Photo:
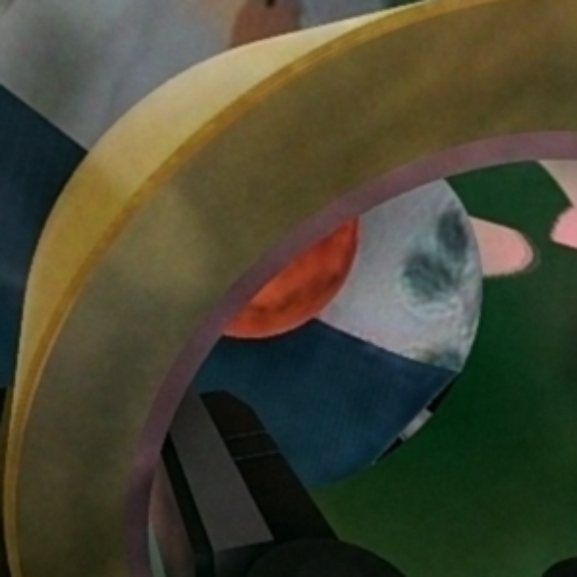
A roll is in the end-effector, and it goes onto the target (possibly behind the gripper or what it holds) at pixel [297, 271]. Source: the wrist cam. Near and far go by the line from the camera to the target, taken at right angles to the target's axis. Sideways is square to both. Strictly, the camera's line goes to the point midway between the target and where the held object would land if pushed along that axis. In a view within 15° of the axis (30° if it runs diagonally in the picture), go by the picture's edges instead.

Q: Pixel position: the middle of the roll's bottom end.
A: (301, 332)
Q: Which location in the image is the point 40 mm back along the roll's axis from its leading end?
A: (430, 455)
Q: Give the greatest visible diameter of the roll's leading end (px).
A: 563 px
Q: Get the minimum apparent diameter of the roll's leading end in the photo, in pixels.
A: 480 px
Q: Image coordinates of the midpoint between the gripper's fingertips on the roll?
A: (81, 463)
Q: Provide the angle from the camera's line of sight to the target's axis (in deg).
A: 37°
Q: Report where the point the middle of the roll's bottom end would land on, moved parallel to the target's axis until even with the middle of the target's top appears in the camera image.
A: (280, 311)
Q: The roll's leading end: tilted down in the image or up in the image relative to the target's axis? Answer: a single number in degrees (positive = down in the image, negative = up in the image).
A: 1
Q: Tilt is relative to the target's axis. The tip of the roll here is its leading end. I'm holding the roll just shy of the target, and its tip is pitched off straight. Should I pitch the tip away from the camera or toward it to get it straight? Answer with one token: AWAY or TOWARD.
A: TOWARD
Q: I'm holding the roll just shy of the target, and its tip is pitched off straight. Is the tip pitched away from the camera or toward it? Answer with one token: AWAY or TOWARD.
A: AWAY
